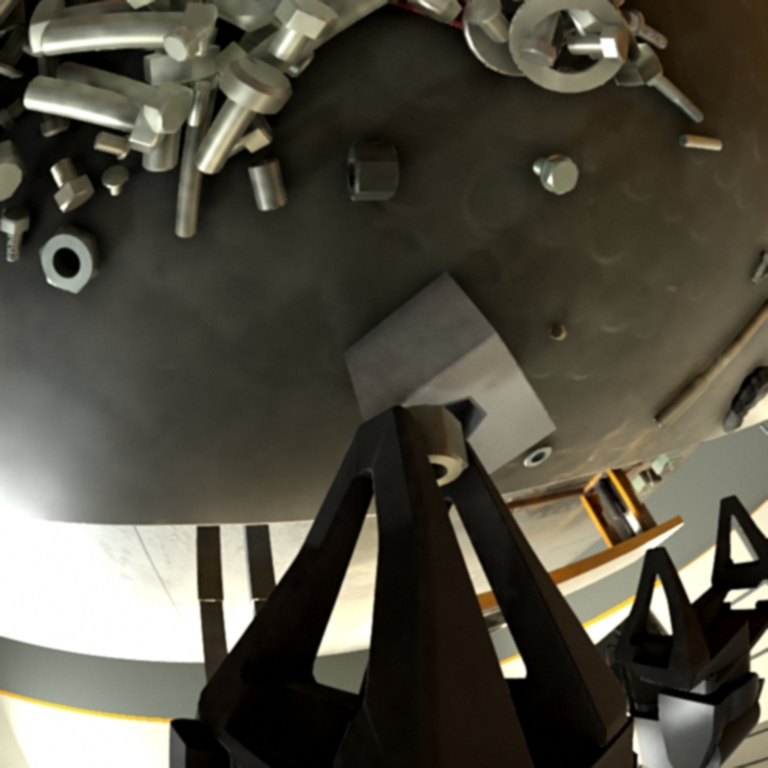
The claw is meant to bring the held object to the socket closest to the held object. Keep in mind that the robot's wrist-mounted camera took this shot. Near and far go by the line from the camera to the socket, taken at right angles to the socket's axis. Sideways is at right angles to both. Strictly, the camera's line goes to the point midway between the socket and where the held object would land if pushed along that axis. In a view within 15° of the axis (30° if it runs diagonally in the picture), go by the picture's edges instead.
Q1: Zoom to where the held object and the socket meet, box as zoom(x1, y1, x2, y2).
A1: zoom(230, 240, 530, 540)
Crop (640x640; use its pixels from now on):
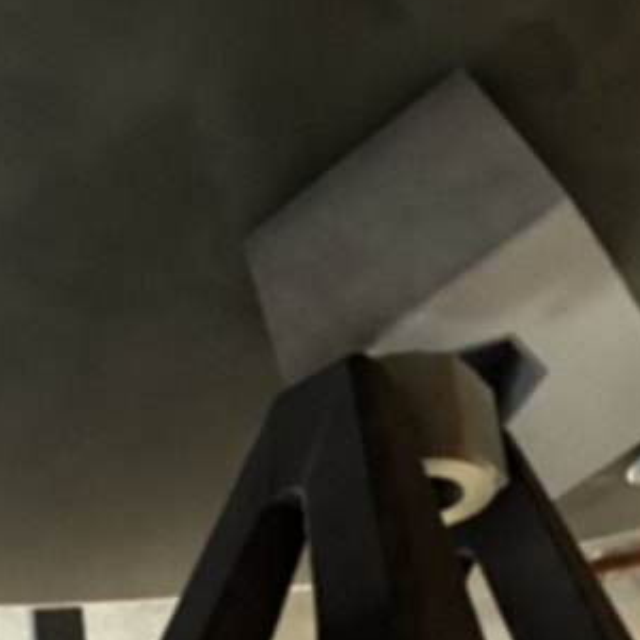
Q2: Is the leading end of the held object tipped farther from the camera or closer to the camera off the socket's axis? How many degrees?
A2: Closer, 1°
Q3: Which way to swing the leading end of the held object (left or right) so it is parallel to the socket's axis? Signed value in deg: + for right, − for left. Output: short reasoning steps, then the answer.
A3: Leading end at (406, 394)
10 mm back along its center line: (414, 470)
If it were straight, that would be at (435, 462)
The difference has a component of 22.3 px left
At about 9.32 px/mm, that's 22.3 / 9.32 = 2.4 mm
Its tail end leans asin(2.4 / 10) = 14° that way, so its leading end points right
=> -14
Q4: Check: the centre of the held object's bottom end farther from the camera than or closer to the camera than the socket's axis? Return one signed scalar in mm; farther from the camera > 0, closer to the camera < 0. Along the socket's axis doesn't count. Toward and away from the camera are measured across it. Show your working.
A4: Leading end at (406, 394), socket at (467, 397)
Gap along the axis ≈ 7.0 mm
Pushed straight in, it lands at (387, 351)
Its miss has a component of 74.8 px closer to the camera
Scale that way ≈ 4.77 px/mm
Offset = 74.8 / 4.77 = 15.7 mm
=> -15.7
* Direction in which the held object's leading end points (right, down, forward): [-0.04, -0.76, 0.64]
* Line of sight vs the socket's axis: 55°
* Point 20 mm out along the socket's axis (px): (525, 518)
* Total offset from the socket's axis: 17.1 mm
